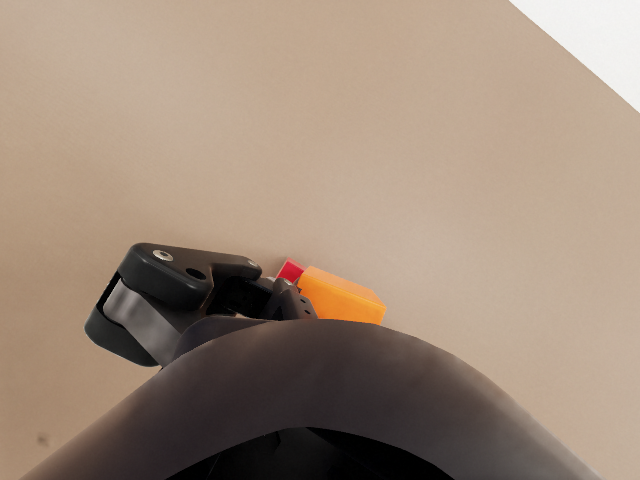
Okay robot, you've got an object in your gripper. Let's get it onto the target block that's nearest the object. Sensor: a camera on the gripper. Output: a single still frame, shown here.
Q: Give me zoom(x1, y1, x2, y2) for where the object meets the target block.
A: zoom(190, 150, 470, 430)
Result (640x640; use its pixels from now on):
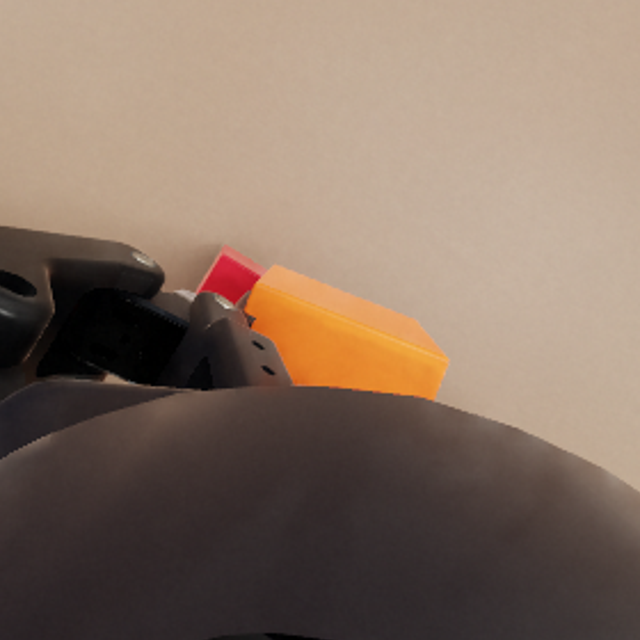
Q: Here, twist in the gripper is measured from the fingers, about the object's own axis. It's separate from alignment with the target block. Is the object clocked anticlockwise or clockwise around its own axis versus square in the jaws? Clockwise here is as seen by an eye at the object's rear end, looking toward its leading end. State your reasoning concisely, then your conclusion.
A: Across its leading end, its midline runs from (246, 334) to (389, 391)
Square in the fingers, that would run from (252, 321) to (382, 404)
So it's rolled about 11° anticlockwise
Answer: anticlockwise
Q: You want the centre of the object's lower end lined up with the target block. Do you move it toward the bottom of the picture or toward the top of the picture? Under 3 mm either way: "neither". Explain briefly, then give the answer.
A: Leading end at (317, 362), target block at (246, 352)
Gap along the axis ≈ 8.3 mm
Pushed straight on, it lands at (313, 356)
Its miss has a component of 5.2 px toward the bottom of the picture
Scale that way ≈ 3.0 px/mm
Offset = 5.2 / 3.0 = 1.7 mm
Answer: neither
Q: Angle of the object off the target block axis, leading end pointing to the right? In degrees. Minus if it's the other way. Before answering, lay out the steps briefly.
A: Leading end at (317, 362)
20 mm back along its center line: (316, 381)
If it were straight, that would be at (327, 381)
The difference has a component of 10.7 px to the left
At about 3.46 px/mm, that's 10.7 / 3.46 = 3.1 mm
Its rear end leans asin(3.1 / 20) = 9° that way, so its leading end points to the right
Answer: +9
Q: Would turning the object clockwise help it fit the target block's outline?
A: Yes.
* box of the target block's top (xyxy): [143, 252, 345, 453]
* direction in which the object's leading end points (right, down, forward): [0.05, 0.01, 1.00]
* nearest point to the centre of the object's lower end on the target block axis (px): (246, 359)
